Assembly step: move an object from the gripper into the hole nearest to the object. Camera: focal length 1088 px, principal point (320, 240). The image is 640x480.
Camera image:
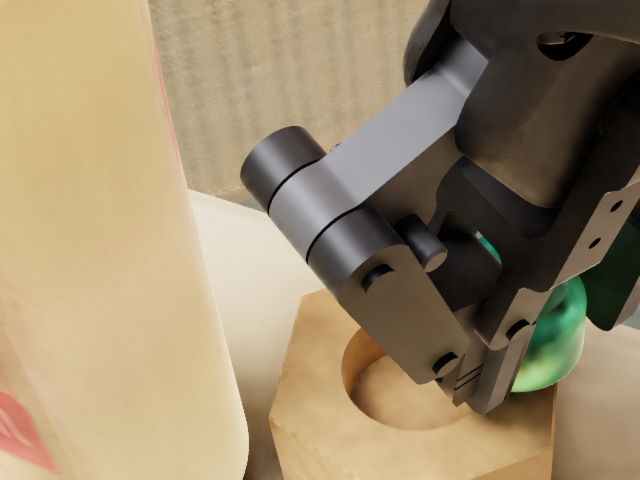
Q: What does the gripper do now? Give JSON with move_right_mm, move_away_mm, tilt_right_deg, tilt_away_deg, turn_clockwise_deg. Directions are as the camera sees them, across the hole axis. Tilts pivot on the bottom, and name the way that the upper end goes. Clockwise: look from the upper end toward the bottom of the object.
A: {"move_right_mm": -22.6, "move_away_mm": -5.1, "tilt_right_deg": -1, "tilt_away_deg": 0, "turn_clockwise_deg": 0}
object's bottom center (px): (514, 338)
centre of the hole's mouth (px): (417, 365)
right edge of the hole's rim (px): (495, 364)
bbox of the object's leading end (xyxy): [446, 287, 582, 394]
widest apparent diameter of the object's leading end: 137 px
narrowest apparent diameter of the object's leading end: 106 px
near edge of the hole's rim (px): (417, 430)
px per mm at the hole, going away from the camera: 3.4
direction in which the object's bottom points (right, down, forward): [0.10, 0.68, 0.72]
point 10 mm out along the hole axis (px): (415, 339)
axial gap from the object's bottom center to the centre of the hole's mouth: 2.8 mm
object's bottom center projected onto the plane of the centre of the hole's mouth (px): (514, 346)
